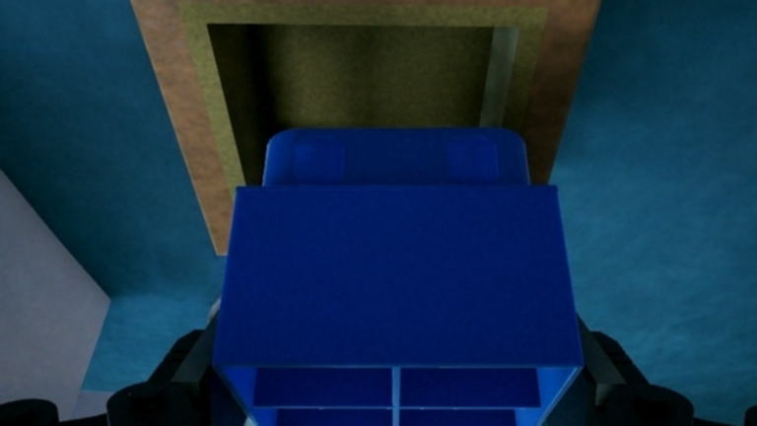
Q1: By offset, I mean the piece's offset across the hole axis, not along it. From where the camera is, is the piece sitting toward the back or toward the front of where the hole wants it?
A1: back
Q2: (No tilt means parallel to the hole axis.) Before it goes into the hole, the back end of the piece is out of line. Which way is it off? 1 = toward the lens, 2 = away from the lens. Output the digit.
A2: 2
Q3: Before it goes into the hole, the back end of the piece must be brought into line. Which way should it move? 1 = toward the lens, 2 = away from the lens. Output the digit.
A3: 1
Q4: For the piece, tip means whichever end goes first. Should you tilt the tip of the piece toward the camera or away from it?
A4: away
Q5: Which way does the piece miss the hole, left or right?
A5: right
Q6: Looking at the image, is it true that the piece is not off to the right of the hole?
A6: No
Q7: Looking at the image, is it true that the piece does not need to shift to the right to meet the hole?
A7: Yes
